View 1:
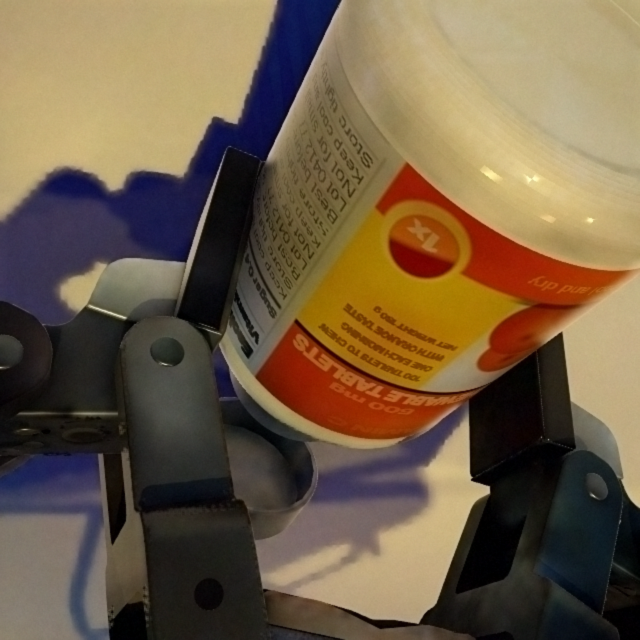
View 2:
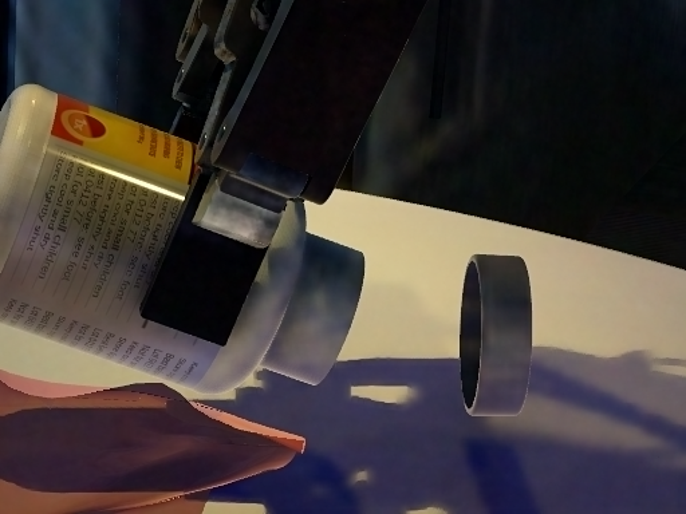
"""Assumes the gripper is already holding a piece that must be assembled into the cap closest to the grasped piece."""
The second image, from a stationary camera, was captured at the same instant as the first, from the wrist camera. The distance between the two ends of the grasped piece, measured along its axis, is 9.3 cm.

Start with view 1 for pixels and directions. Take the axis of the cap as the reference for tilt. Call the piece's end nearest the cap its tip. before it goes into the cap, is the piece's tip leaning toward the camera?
no
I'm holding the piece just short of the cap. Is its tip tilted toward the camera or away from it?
Away from the camera.
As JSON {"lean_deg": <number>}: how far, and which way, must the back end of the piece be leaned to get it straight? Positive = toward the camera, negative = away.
{"lean_deg": -19}
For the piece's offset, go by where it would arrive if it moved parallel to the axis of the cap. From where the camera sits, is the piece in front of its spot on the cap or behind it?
in front
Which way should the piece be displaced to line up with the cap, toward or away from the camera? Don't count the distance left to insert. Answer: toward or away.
away
